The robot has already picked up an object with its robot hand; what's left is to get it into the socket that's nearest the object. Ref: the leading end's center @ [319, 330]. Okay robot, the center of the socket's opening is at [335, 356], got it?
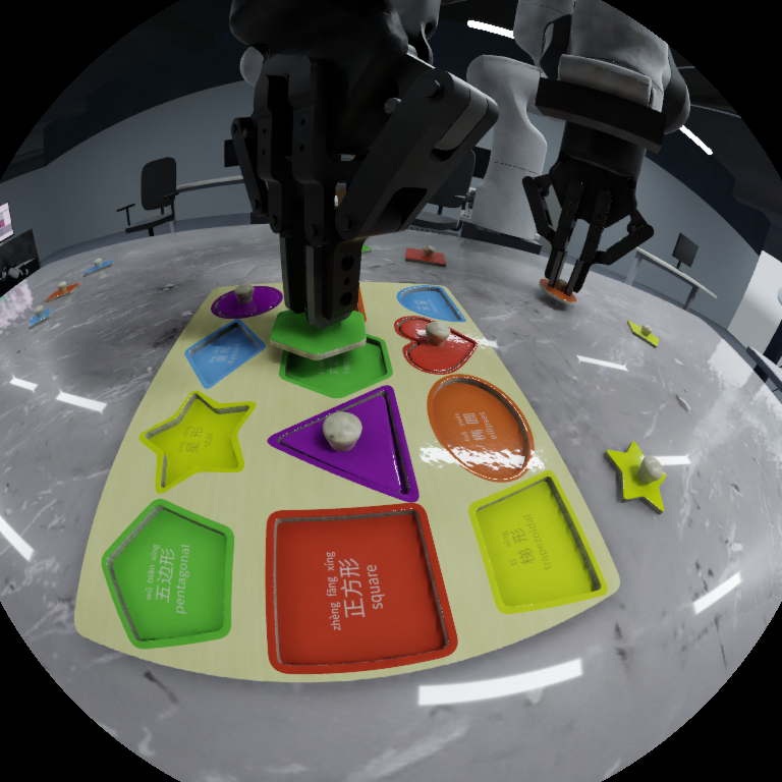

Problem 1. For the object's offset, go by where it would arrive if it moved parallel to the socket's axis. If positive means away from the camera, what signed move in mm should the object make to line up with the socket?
-10 mm
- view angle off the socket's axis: 54°
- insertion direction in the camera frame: [-0.11, 0.74, 0.66]
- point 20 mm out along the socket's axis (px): [335, 319]
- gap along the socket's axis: 9 mm
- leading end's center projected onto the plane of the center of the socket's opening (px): [319, 345]
